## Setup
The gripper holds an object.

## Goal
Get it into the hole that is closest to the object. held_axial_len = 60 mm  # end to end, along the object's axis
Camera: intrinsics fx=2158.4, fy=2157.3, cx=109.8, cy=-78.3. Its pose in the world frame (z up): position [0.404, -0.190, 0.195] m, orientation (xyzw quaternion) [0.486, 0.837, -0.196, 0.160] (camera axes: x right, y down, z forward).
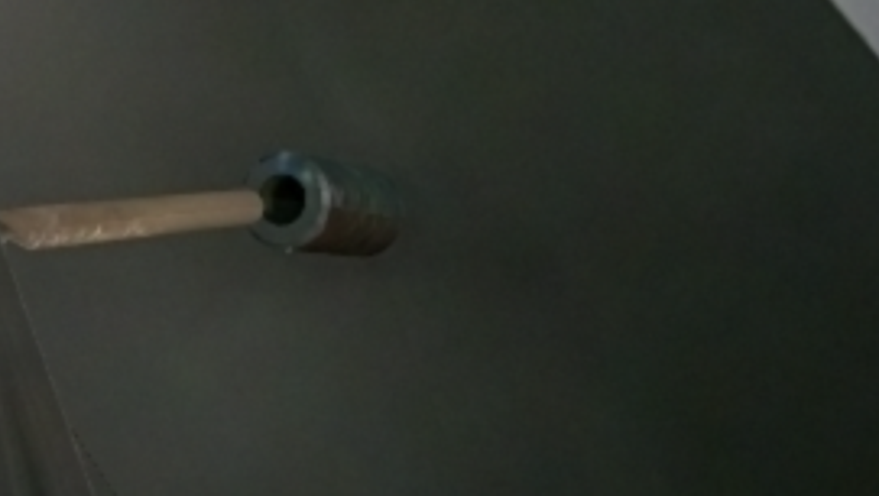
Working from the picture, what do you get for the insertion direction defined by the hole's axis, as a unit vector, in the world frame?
[0.00, 0.00, -1.00]
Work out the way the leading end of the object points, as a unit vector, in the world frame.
[-0.08, -0.06, -1.00]
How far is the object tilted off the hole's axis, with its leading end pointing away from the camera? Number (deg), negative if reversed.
+1
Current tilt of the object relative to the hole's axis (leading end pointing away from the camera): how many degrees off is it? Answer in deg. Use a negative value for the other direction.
+1
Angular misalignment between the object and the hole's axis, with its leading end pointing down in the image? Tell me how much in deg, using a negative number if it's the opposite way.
-5
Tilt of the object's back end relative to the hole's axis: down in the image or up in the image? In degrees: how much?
5° down
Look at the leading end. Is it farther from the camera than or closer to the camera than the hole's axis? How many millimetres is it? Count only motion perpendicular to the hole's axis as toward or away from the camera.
2 mm farther
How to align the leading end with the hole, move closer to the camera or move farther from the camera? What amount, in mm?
2 mm closer
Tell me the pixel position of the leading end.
[248, 206]
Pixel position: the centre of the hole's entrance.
[282, 199]
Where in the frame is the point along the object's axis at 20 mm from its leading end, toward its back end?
[111, 220]
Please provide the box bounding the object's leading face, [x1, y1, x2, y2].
[232, 189, 264, 224]
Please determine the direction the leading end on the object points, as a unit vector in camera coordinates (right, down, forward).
[0.45, 0.08, 0.89]
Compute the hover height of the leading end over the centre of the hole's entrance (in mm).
1
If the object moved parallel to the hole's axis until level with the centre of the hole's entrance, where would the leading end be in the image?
[253, 207]
